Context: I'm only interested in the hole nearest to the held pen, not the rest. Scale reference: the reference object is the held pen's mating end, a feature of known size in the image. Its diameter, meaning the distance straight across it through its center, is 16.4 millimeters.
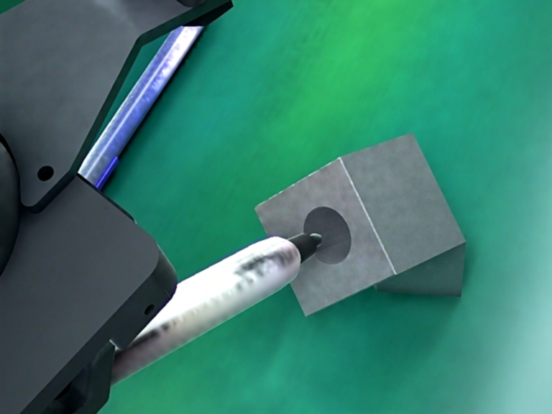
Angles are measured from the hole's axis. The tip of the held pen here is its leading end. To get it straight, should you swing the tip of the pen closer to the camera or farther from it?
farther
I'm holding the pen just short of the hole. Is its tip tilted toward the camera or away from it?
Toward the camera.
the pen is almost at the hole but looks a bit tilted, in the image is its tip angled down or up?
its tip is angled up.
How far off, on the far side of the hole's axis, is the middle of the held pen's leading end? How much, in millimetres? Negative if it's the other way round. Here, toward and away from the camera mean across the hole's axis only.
-2.6
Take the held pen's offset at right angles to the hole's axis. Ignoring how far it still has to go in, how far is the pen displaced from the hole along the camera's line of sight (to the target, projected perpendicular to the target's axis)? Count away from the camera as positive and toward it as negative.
-2.6 mm
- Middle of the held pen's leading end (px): [319, 237]
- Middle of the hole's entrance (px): [327, 235]
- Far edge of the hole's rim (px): [306, 244]
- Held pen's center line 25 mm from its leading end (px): [269, 265]
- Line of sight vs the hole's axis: 41°
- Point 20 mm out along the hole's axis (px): [288, 251]
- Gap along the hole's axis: 6.6 mm
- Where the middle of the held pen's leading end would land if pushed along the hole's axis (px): [332, 232]
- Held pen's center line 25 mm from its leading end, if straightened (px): [270, 257]
